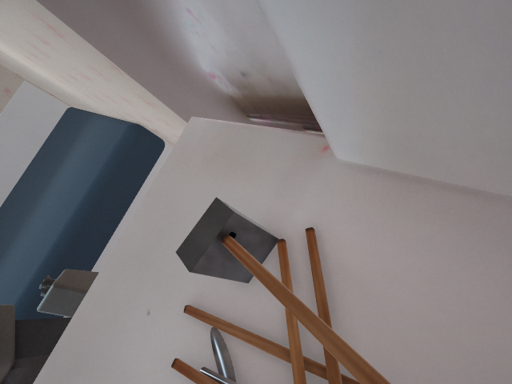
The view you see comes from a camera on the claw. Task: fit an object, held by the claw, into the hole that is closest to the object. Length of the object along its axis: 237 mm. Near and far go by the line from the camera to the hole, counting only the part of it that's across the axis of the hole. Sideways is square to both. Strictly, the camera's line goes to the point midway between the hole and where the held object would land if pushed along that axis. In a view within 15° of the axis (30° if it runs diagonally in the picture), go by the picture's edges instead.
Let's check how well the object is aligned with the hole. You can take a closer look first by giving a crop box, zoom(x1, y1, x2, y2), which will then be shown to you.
zoom(190, 190, 290, 290)
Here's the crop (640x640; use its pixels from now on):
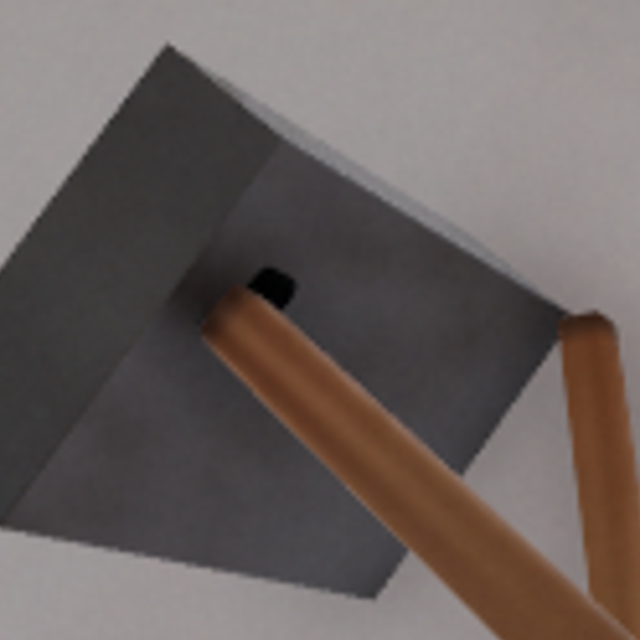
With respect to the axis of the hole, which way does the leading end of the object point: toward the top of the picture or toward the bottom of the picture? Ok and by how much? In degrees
Down, 1°
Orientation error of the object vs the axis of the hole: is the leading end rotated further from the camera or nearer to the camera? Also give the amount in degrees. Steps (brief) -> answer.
If it were straight, the object would be seen about 51° from end-on
It's seen about 48° from end-on
Its tail end leans 51 - 48 = 3° nearer to the camera, so its leading end points further from the camera
So: Further, 3°
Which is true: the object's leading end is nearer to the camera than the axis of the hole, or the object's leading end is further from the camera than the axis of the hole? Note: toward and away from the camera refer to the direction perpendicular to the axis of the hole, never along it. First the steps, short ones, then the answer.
Leading end at (231, 315), hole at (262, 301)
Gap along the axis ≈ 1.2 mm
Pushed straight in, it lands at (225, 310)
Its miss has a component of 20.7 px nearer to the camera
Scale that way ≈ 5.37 px/mm
Offset = 20.7 / 5.37 = 3.9 mm
So: Nearer
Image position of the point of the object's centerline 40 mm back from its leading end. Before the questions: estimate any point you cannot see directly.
(456, 533)
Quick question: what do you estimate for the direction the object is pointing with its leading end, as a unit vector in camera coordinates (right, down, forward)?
[-0.63, -0.37, 0.69]
